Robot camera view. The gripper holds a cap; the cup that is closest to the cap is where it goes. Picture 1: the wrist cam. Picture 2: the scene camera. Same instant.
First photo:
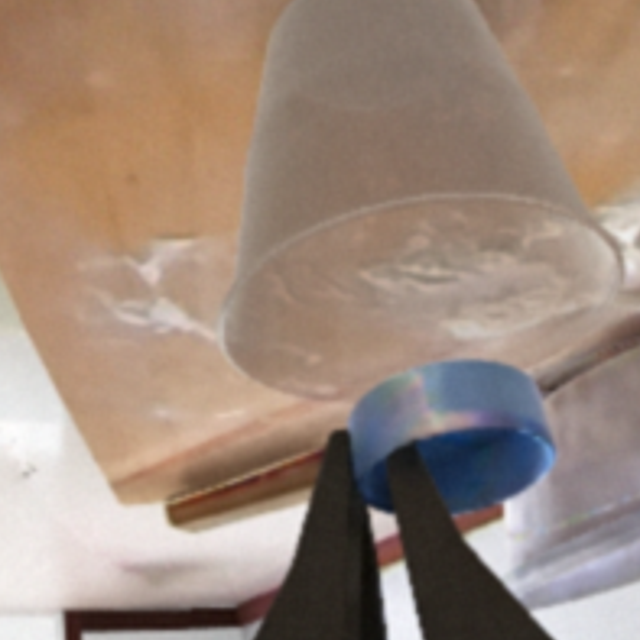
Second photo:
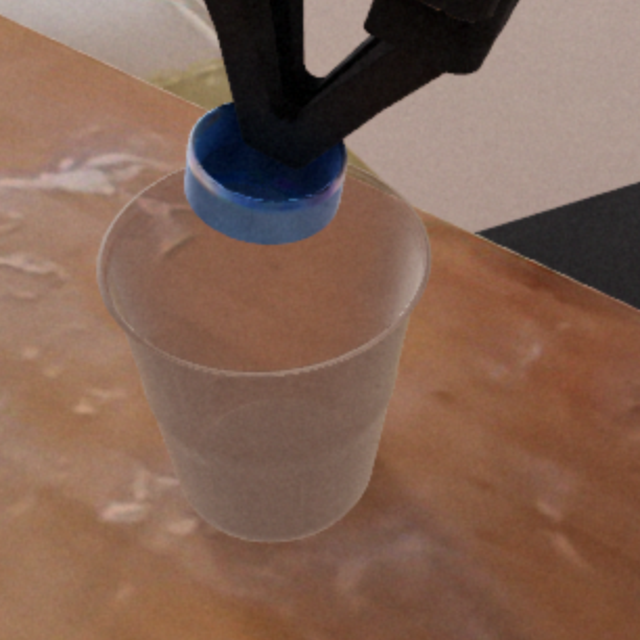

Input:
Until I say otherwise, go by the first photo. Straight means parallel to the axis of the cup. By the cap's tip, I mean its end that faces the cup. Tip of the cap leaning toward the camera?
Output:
No
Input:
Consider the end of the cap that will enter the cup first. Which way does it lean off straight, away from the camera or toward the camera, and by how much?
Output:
Away from the camera, 9°
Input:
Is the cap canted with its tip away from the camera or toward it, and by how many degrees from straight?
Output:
Tip away from the camera, 9°
